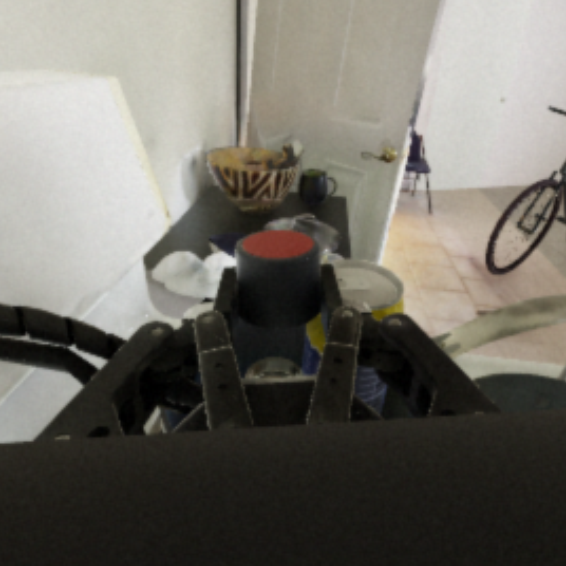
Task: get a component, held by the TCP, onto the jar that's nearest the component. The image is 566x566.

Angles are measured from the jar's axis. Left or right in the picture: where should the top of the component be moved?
Right

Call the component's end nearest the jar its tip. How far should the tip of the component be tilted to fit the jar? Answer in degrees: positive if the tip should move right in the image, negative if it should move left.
-4°

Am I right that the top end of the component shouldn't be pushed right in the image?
No

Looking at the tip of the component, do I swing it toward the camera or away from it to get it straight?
Away
